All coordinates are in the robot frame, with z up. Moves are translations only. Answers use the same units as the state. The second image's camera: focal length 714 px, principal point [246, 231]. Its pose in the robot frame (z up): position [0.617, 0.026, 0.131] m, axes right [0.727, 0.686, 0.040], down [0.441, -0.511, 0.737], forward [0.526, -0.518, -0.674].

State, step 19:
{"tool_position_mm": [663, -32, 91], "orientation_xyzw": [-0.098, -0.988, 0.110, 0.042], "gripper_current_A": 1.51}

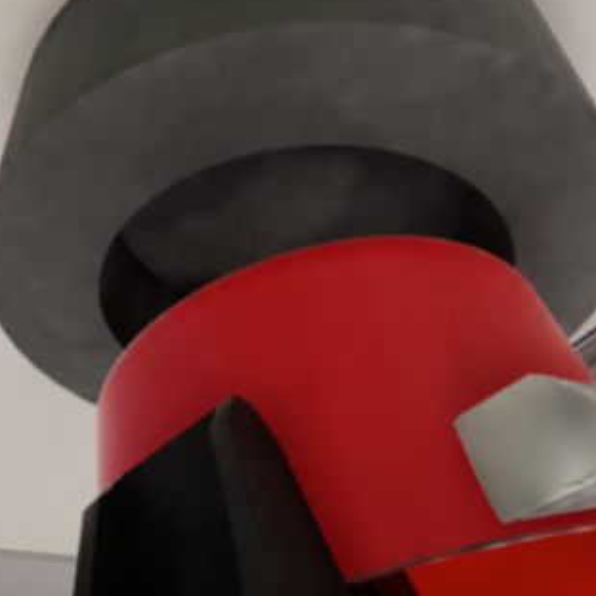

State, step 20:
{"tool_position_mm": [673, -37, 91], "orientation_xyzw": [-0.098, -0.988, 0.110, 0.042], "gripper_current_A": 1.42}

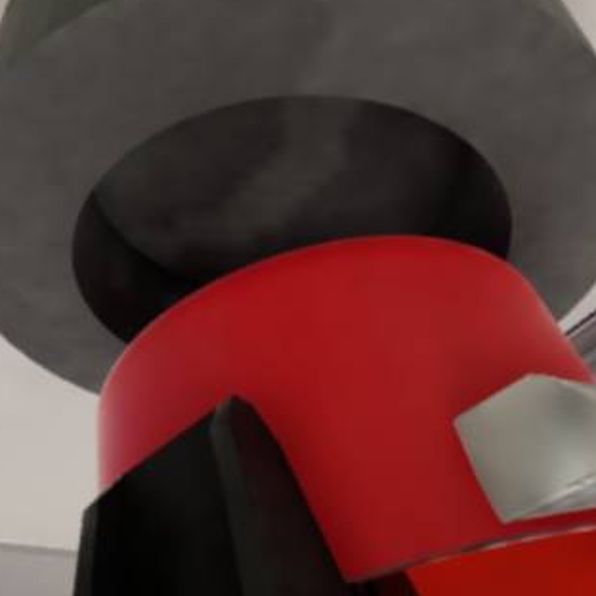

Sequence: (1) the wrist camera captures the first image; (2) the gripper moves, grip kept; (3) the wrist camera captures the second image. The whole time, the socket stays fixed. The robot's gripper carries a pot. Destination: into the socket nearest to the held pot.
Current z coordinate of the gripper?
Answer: 91
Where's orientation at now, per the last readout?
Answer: [-0.098, -0.988, 0.110, 0.042]
